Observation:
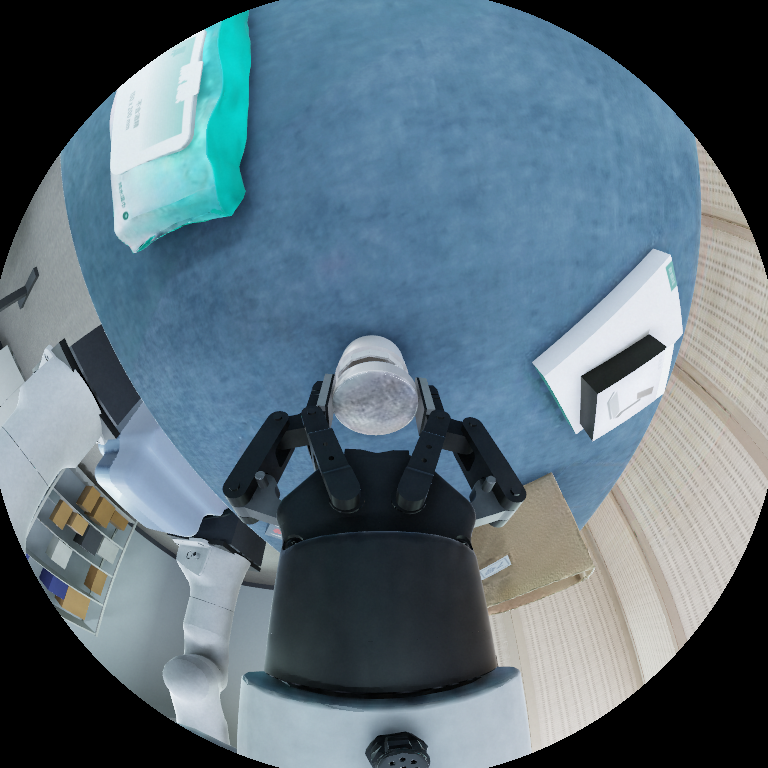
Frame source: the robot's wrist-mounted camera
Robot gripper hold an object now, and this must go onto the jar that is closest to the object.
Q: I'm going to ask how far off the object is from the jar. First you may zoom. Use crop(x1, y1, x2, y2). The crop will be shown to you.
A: crop(320, 320, 450, 450)
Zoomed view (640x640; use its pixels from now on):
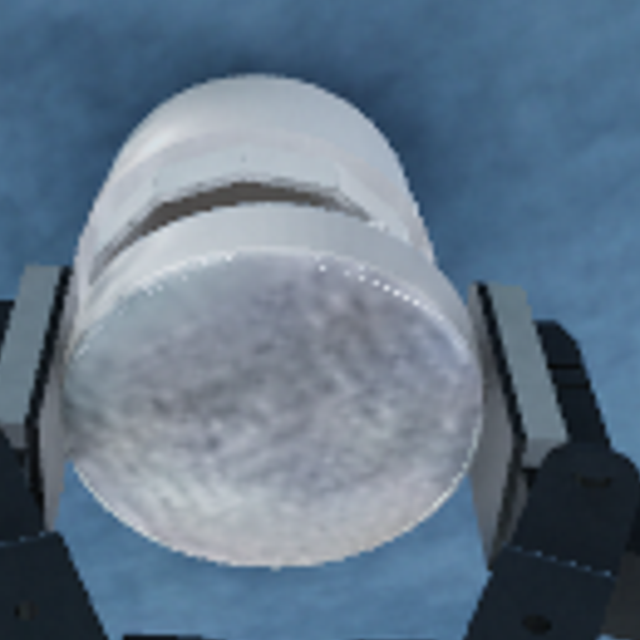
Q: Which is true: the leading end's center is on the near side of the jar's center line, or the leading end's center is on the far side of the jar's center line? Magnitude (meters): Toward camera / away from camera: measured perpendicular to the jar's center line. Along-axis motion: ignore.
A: near side, 0.0005 m
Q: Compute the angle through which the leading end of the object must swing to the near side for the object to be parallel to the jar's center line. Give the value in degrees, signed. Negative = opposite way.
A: -4
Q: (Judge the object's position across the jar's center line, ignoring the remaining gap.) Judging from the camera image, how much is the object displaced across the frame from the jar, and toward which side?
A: 2.7 mm toward the right
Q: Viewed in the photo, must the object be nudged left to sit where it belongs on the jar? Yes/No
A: Yes
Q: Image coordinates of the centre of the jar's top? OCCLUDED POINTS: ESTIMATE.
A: [253, 324]
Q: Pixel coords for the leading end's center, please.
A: [272, 371]
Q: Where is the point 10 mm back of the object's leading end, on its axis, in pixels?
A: [272, 421]
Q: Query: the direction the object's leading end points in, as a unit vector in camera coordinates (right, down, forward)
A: [-0.02, -0.62, 0.78]
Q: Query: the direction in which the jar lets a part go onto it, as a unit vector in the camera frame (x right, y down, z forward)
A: [-0.02, -0.56, 0.83]
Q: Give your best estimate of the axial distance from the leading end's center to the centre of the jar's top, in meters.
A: 0.0119 m
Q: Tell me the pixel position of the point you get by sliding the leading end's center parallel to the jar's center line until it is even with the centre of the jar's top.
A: [272, 322]
